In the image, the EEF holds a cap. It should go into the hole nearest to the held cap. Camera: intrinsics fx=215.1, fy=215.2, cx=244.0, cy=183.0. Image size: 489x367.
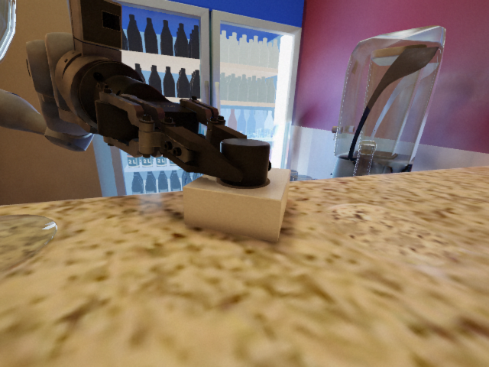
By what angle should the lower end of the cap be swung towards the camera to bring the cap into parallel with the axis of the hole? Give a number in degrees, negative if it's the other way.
0.8
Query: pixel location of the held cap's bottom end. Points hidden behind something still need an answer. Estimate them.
x=243, y=178
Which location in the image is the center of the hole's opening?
x=243, y=179
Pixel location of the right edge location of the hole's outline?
x=270, y=180
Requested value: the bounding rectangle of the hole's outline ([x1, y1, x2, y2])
[215, 172, 270, 189]
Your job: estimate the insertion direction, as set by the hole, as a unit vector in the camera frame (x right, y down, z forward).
[-0.04, 0.95, 0.32]
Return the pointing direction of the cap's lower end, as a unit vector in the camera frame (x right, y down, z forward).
[-0.05, 0.94, 0.33]
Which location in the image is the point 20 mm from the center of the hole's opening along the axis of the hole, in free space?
x=244, y=149
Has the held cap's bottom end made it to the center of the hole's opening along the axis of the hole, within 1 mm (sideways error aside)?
Yes
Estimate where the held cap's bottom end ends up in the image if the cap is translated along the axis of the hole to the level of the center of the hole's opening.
x=243, y=179
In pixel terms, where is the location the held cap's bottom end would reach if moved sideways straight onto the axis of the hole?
x=243, y=178
